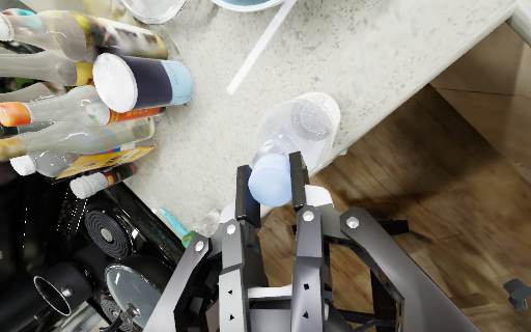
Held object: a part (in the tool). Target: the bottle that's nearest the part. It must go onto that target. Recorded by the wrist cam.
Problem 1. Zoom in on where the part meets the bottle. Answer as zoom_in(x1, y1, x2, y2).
zoom_in(210, 110, 320, 220)
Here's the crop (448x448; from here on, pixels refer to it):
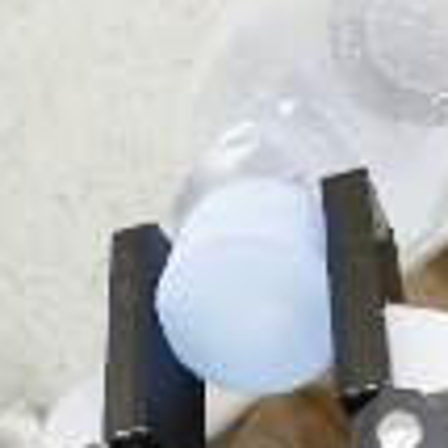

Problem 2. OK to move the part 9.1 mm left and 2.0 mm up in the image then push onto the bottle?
Not yet. Swing the part's rear end 12° left and 3° up in the image, pivoting on its leading end. Then make that move, and slide it straight on.

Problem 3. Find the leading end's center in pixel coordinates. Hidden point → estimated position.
(265, 261)

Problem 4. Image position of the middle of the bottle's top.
(230, 227)

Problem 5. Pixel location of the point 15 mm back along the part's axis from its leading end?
(253, 305)

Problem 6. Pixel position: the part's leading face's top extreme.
(266, 178)

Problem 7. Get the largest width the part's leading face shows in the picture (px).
177 px

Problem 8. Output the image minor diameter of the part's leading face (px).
157 px

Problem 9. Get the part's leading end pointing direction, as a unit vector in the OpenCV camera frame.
[0.16, -0.42, 0.90]

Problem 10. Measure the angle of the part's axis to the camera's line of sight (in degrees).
28°

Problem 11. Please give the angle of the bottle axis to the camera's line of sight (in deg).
30°

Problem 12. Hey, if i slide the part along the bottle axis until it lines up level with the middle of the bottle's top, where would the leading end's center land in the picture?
(278, 244)
